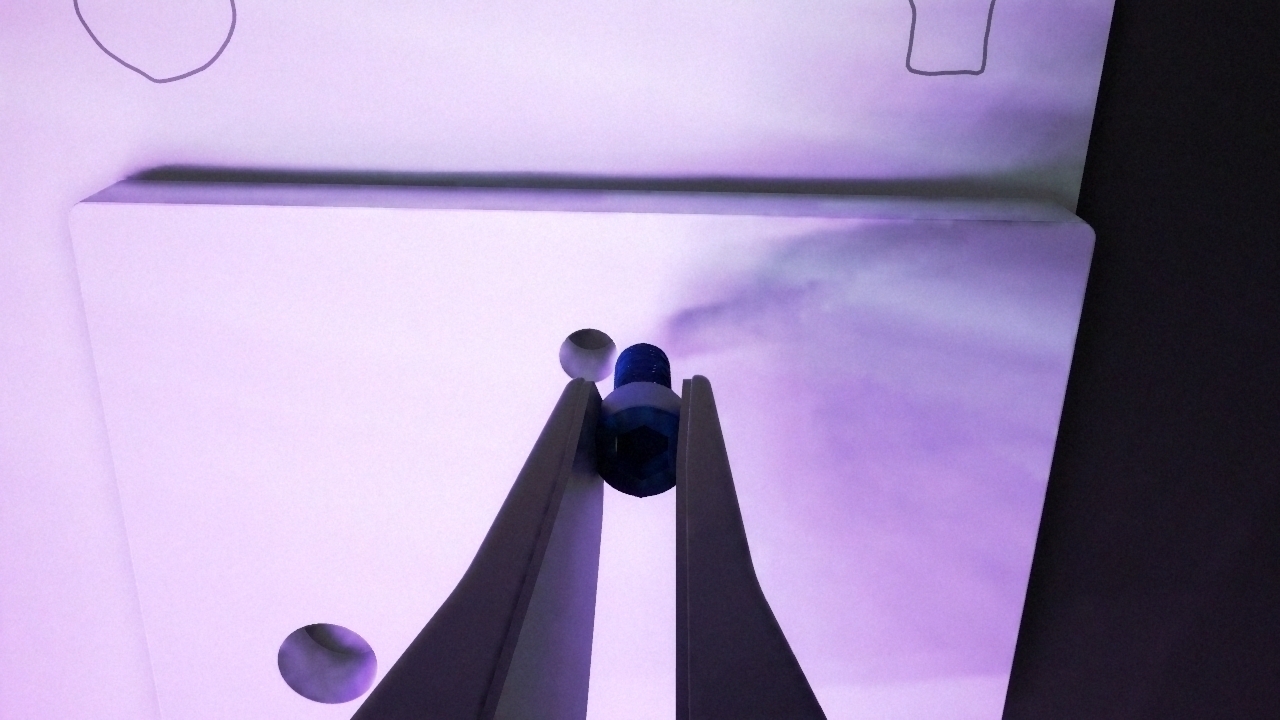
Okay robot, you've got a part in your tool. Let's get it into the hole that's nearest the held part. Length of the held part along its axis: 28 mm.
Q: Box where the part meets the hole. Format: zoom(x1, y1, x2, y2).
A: zoom(490, 180, 780, 470)
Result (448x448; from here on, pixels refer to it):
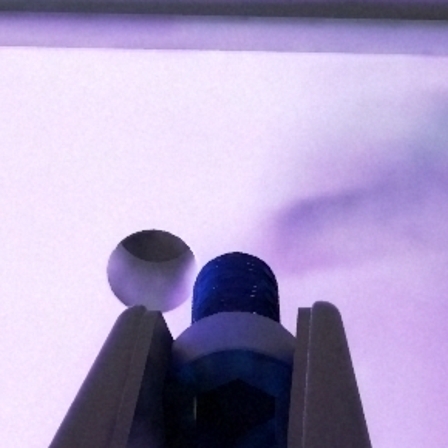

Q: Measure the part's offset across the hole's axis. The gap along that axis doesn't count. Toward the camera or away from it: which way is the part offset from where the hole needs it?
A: Toward

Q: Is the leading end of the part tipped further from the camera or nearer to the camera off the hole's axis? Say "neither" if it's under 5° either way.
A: neither

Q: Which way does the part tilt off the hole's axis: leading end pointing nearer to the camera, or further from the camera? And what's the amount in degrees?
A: further, 1°

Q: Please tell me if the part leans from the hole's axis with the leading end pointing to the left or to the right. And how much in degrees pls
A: right, 1°

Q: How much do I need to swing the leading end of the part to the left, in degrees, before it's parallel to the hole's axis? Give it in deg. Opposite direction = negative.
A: 1

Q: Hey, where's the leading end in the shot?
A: x=235, y=289

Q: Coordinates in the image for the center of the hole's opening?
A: x=152, y=272

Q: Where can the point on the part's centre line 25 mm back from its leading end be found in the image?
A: x=236, y=405

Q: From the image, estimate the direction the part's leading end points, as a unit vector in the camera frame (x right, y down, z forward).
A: [0.00, -0.36, 0.93]

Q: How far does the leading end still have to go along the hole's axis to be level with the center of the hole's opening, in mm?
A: 9.3 mm

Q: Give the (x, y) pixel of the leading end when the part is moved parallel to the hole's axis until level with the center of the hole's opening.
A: x=234, y=252

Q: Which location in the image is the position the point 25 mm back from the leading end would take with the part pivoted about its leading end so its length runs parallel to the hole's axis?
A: x=241, y=412

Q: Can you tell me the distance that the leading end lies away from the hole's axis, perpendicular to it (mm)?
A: 8.3 mm
